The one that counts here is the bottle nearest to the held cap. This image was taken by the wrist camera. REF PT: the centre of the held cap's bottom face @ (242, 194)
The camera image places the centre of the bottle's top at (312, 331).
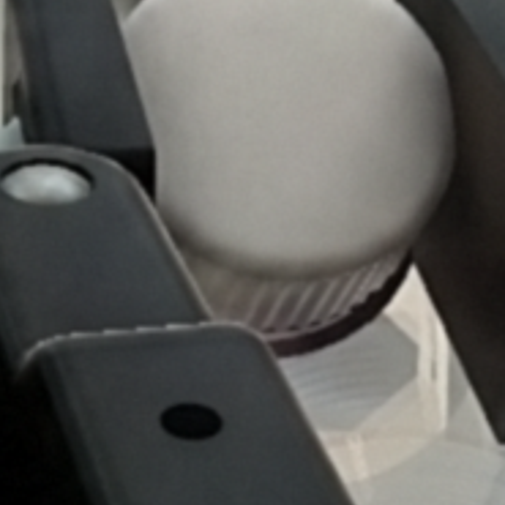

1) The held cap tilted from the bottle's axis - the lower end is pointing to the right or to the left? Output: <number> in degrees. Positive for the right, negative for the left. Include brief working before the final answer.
Lower end at (242, 194)
10 mm back along its center line: (266, 141)
If it were straight, that would be at (224, 130)
The difference has a component of 37.5 px to the right
At about 13.79 px/mm, that's 37.5 / 13.79 = 2.7 mm
Its tail end leans asin(2.7 / 10) = 16° that way, so its lower end points to the left
So: -16

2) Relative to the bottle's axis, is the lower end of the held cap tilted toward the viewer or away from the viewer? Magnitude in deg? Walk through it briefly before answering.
Lower end at (242, 194)
10 mm back along its center line: (266, 141)
If it were straight, that would be at (224, 130)
The difference has a component of 18.5 px toward the viewer
At about 11.86 px/mm, that's 18.5 / 11.86 = 1.6 mm
Its tail end leans asin(1.6 / 10) = 9° that way, so its lower end points away from the viewer
So: Away, 9°

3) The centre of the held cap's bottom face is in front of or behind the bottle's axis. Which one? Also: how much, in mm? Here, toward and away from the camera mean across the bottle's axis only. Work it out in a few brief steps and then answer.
Lower end at (242, 194), bottle at (312, 331)
Gap along the axis ≈ 18.1 mm
Pushed straight on, it lands at (272, 295)
Its miss has a component of 45.0 px away from the viewer
Scale that way ≈ 10.98 px/mm
Offset = 45.0 / 10.98 = 4.1 mm
So: Behind, 4.1 mm

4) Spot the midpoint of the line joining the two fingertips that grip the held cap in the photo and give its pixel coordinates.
(236, 53)

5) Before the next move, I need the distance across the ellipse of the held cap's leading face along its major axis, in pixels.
361 px

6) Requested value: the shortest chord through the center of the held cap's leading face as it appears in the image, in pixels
324 px

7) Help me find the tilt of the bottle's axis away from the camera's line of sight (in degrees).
25°

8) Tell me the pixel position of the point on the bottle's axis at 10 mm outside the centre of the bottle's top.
(298, 278)

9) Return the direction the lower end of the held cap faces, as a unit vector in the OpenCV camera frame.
[-0.08, 0.44, 0.90]
